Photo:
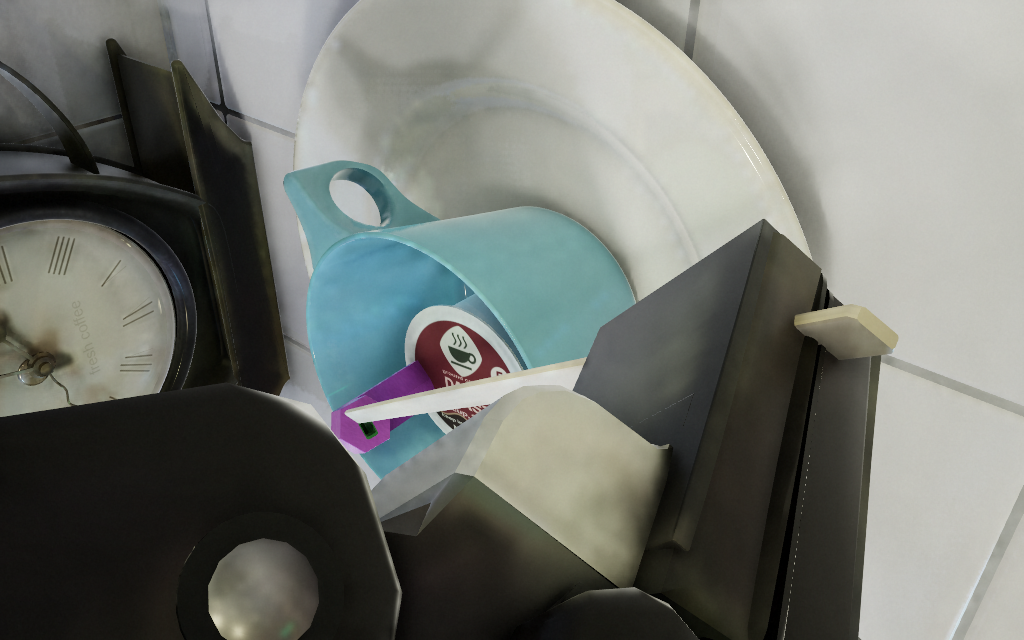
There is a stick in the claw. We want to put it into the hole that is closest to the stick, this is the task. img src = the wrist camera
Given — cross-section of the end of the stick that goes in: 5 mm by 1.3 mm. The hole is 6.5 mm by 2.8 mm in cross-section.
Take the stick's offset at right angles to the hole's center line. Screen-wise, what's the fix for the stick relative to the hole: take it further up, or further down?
Take it further down on the screen.

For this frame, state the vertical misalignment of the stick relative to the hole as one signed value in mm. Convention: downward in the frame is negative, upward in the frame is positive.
+1.7 mm

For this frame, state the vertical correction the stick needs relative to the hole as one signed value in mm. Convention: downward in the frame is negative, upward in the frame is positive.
-1.7 mm

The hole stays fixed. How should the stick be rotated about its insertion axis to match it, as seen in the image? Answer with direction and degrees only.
clockwise 27 degrees

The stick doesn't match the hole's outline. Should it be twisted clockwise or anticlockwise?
clockwise

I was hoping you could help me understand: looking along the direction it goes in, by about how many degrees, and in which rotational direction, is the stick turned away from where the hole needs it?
27° counterclockwise

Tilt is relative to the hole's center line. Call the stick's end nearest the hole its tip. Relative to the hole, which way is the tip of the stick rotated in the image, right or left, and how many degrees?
Left, 2 degrees

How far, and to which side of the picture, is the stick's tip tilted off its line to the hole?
2° to the left

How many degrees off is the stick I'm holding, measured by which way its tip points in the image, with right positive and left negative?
-2°

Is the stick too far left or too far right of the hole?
left

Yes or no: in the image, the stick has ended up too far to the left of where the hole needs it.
Yes

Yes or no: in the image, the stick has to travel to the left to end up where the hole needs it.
No

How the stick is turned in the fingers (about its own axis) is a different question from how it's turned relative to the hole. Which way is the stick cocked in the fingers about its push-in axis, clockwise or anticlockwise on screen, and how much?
anticlockwise, 5°

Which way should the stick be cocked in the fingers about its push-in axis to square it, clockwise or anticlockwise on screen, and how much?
clockwise, 5°
